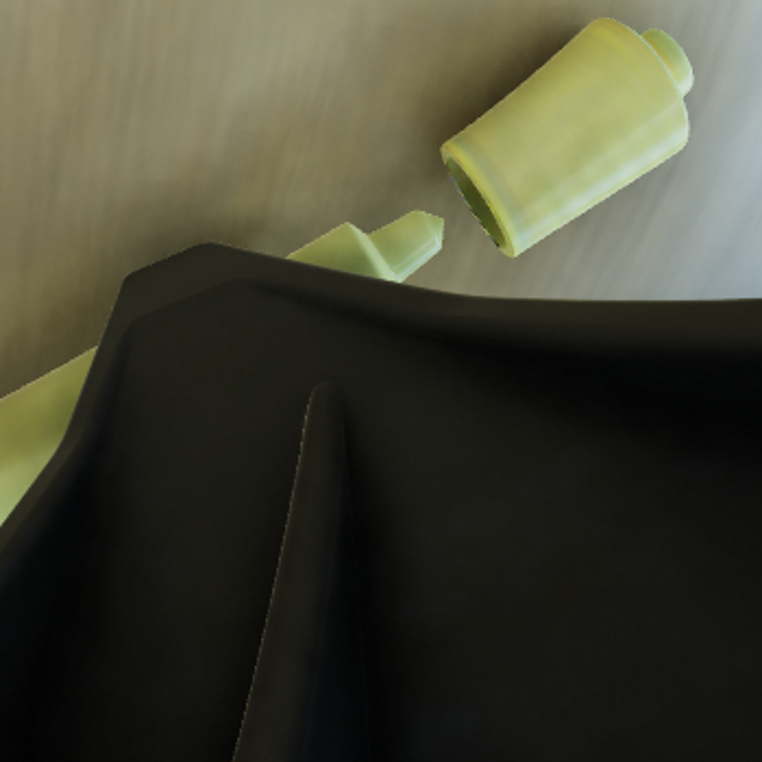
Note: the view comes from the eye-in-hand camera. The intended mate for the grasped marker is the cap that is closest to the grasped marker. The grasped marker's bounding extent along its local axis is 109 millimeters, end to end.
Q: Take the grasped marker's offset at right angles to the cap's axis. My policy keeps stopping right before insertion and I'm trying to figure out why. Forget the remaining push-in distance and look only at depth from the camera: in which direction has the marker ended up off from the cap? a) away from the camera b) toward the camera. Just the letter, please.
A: b
